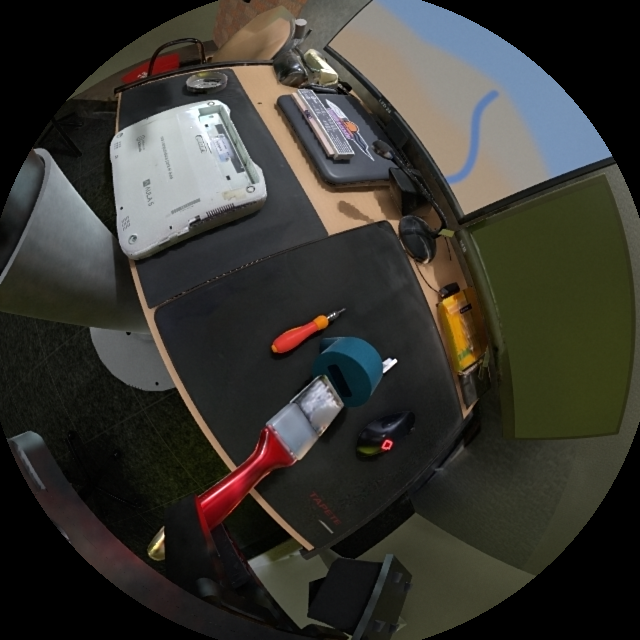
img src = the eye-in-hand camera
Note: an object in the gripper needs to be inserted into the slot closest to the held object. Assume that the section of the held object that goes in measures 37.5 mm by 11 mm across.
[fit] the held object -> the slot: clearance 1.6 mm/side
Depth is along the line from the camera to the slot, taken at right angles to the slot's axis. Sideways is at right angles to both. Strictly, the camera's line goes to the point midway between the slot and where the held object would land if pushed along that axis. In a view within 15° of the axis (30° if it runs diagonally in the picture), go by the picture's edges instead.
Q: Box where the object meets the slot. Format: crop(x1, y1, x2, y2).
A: crop(230, 300, 410, 480)
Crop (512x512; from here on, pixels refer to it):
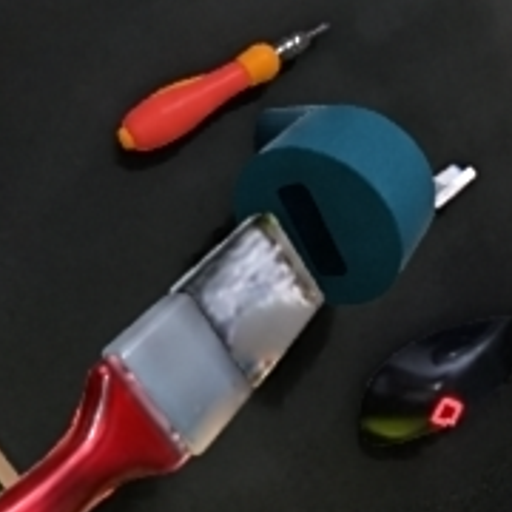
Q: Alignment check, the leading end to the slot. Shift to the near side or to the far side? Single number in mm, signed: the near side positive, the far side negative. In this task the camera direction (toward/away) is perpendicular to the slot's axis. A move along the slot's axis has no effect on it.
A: -9.7
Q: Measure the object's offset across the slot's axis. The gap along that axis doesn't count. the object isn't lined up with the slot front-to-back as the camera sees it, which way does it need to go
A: back, away from the camera
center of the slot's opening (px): (312, 232)
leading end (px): (290, 257)
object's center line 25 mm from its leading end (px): (250, 301)
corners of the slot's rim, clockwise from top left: (274, 187), (304, 181), (350, 274), (320, 278)
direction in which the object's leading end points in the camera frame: [0.52, -0.32, 0.79]
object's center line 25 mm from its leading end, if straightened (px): (249, 302)
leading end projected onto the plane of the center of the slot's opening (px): (325, 217)
